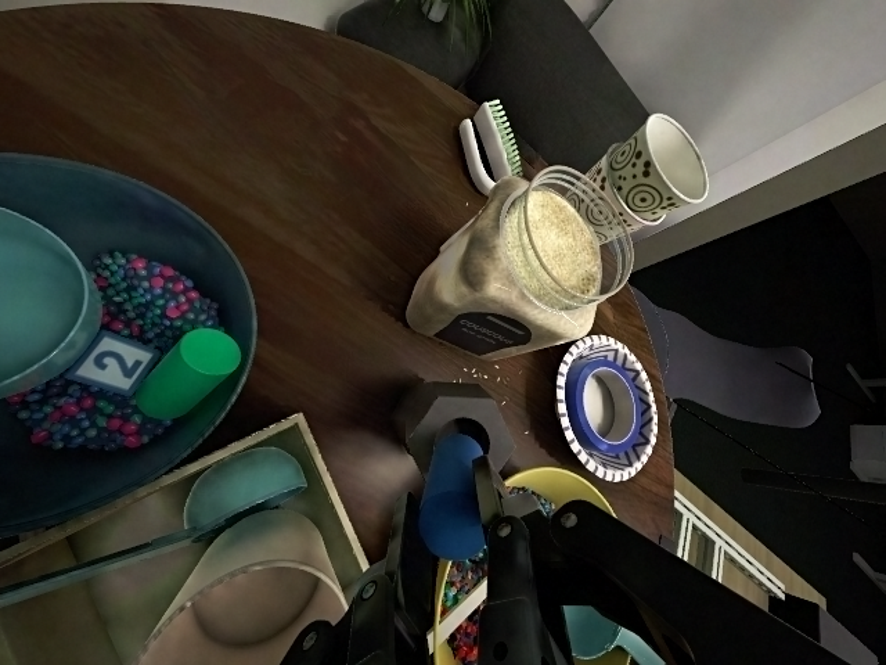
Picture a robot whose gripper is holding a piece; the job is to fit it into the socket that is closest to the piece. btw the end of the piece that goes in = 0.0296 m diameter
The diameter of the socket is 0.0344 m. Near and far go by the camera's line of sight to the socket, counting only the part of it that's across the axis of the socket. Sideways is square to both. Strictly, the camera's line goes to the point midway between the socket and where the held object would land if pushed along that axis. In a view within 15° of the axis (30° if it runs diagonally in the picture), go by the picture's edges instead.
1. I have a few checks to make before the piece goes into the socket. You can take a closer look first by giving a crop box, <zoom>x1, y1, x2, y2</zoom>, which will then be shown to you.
<zoom>340, 360, 530, 550</zoom>
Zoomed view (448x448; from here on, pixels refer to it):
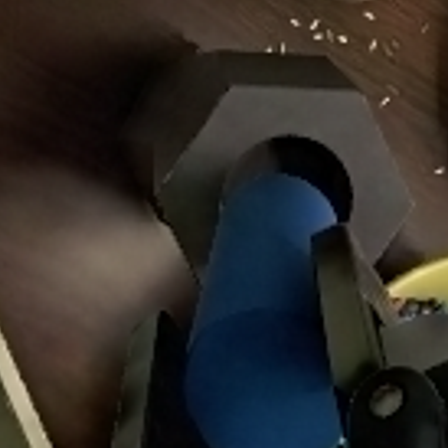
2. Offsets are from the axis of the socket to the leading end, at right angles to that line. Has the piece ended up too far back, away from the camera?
Yes
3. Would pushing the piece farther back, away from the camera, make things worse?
Yes
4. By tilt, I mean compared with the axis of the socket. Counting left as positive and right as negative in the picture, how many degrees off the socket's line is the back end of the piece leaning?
10°
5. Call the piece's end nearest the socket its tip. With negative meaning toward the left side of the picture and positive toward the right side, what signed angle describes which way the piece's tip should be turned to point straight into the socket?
-10°
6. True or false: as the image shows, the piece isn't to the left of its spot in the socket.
False
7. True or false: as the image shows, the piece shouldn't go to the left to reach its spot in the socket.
True
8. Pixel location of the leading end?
[278, 231]
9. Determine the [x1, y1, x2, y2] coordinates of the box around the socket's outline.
[219, 135, 352, 266]
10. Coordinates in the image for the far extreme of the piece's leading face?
[298, 287]
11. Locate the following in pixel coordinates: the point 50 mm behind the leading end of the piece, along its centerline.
[268, 357]
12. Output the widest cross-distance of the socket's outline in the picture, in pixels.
136 px
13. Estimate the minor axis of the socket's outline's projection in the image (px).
128 px
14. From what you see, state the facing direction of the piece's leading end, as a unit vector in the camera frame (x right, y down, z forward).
[0.08, -0.06, 0.99]
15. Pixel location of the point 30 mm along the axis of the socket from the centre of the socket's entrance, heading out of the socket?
[310, 258]
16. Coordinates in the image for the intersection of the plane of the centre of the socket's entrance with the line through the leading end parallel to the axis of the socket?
[273, 218]
